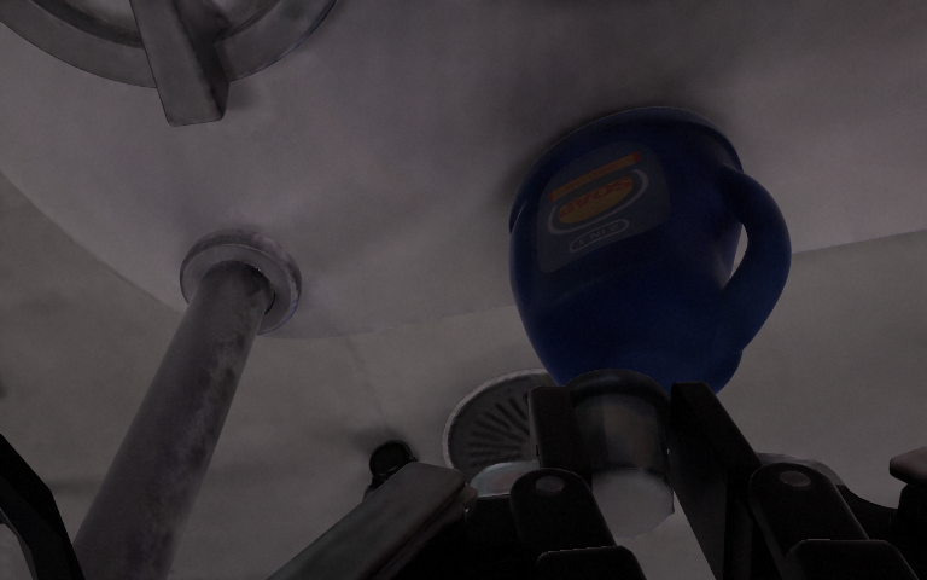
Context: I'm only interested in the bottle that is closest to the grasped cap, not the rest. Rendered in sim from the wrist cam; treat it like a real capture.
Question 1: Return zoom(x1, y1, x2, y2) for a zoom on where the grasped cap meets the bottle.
zoom(440, 210, 810, 580)
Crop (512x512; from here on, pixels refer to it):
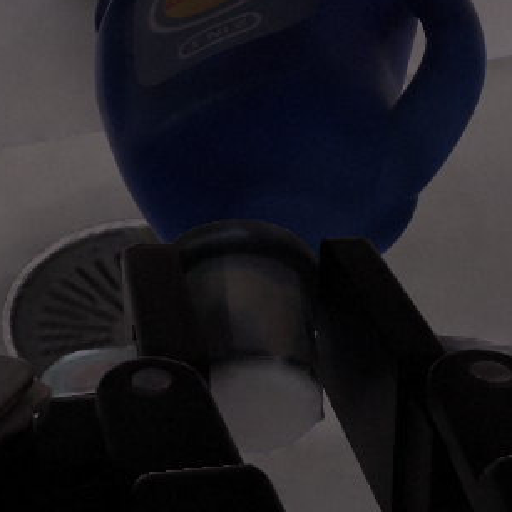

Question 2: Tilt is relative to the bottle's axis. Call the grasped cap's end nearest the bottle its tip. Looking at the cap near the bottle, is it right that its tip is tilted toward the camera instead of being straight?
No

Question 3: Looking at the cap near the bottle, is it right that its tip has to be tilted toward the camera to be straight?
Yes

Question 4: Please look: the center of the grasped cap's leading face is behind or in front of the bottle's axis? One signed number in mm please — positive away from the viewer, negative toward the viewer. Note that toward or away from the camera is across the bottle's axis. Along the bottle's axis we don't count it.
-14

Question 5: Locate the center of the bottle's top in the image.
(286,243)

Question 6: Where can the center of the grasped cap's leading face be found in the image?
(233,285)

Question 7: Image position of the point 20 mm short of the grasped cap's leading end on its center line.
(248,385)

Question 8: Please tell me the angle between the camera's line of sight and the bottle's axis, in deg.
43°

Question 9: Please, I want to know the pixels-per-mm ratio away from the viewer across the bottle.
4.4

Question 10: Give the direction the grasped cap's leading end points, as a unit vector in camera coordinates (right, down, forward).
[0.05, -0.55, 0.83]

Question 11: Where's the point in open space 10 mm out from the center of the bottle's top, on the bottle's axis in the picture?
(294,285)

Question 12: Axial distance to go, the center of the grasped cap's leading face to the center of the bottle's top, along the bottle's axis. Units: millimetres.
23 mm

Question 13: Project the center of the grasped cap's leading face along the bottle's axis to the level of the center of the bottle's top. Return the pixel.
(222,187)
